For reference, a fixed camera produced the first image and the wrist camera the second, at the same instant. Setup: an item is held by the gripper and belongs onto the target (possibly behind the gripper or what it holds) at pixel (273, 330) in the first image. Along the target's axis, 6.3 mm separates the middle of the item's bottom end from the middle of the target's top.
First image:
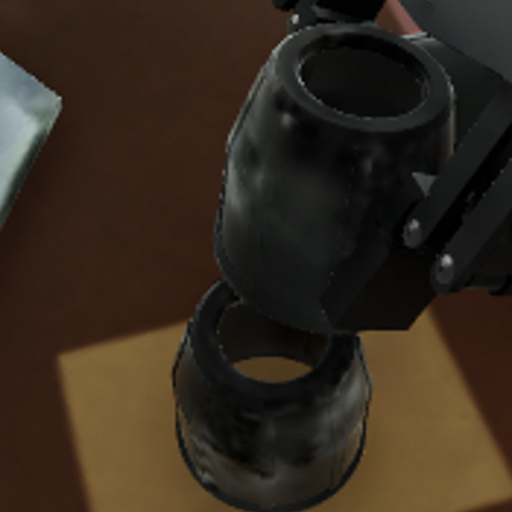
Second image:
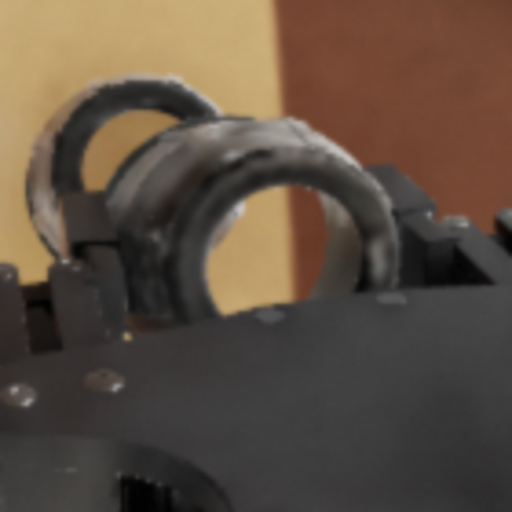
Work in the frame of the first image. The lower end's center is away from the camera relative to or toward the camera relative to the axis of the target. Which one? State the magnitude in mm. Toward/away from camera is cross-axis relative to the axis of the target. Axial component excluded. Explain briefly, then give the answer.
Lower end at (323, 247), target at (273, 330)
Gap along the axis ≈ 6.3 mm
Pushed straight on, it lands at (321, 264)
Its miss has a component of 69.2 px away from the camera
Scale that way ≈ 3.97 px/mm
Offset = 69.2 / 3.97 = 17.4 mm
=> 17.4 mm away
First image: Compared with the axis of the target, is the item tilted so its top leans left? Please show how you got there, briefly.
Lower end at (323, 247)
30 mm back along its center line: (347, 140)
If it were straight, that would be at (334, 152)
The difference has a component of 12.0 px right
At about 5.29 px/mm, that's 12.0 / 5.29 = 2.3 mm
Its top leans asin(2.3 / 30) = 4° that way, so its lower end points left
=> no
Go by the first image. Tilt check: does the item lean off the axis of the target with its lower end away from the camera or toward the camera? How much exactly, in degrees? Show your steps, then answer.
Lower end at (323, 247)
30 mm back along its center line: (347, 140)
If it were straight, that would be at (334, 152)
The difference has a component of 13.8 px away from the camera
At about 3.93 px/mm, that's 13.8 / 3.93 = 3.5 mm
Its top leans asin(3.5 / 30) = 7° that way, so its lower end points toward the camera
=> 7° toward
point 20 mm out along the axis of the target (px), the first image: (275, 274)
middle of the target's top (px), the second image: (144, 168)
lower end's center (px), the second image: (220, 241)
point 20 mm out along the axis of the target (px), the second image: (152, 157)
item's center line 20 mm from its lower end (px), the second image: (246, 250)
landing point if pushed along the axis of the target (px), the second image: (215, 242)
